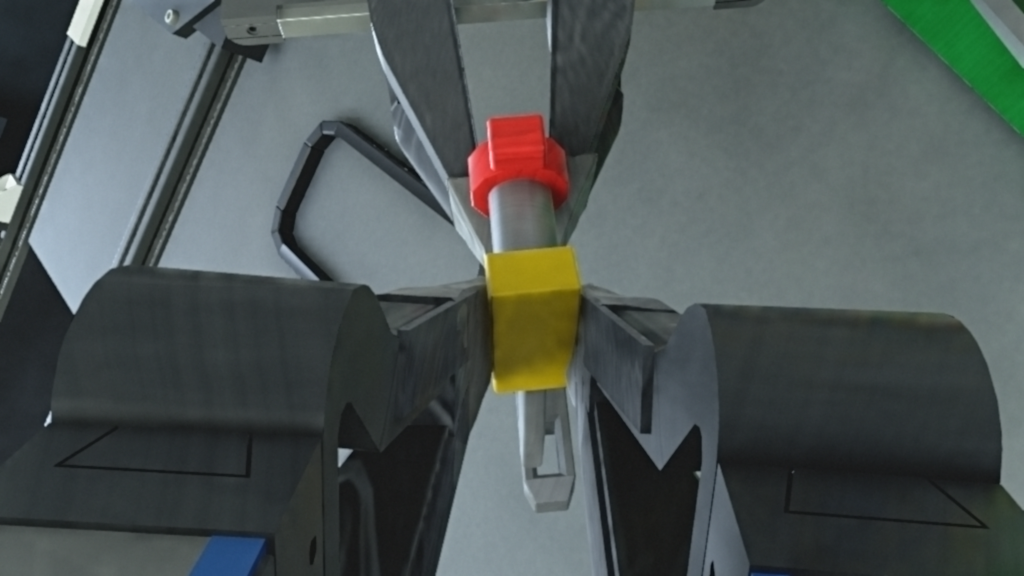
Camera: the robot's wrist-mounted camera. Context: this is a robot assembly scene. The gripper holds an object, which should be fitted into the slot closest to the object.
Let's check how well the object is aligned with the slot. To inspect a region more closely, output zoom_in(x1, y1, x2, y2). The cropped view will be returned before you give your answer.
zoom_in(400, 290, 640, 530)
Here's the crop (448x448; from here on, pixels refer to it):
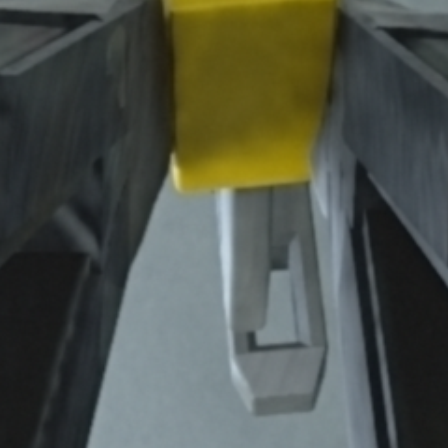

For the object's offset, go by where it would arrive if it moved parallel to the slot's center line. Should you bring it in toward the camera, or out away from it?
Out away from it

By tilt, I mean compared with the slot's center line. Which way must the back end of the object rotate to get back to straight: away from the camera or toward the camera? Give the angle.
Toward the camera, 13°

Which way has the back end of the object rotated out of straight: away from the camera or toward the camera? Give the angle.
Away from the camera, 13°

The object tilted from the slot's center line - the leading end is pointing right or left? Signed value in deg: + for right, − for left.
-1

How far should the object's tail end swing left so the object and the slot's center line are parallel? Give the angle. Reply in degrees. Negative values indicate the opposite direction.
1

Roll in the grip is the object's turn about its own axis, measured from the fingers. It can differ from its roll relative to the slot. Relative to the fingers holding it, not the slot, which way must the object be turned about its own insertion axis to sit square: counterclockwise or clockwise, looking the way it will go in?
Clockwise

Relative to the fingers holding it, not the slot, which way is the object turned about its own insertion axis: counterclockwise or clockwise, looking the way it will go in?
Counterclockwise

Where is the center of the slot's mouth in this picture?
(273, 291)

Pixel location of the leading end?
(245, 314)

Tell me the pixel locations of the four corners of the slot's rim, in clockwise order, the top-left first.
(244, 242), (292, 238), (303, 341), (254, 345)

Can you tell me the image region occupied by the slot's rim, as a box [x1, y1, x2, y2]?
[244, 238, 303, 345]

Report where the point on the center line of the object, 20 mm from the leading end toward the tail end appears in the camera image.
(246, 188)

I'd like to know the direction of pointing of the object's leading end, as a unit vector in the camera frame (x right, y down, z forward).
[0.01, 0.65, 0.76]

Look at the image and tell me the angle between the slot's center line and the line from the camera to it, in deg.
19

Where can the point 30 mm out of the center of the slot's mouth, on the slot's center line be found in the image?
(276, 167)

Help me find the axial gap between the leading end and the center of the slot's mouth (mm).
4.0

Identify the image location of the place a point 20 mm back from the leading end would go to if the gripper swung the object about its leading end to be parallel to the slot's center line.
(243, 237)

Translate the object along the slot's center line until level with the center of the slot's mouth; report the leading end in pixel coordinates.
(245, 328)

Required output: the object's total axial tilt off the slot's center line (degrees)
13
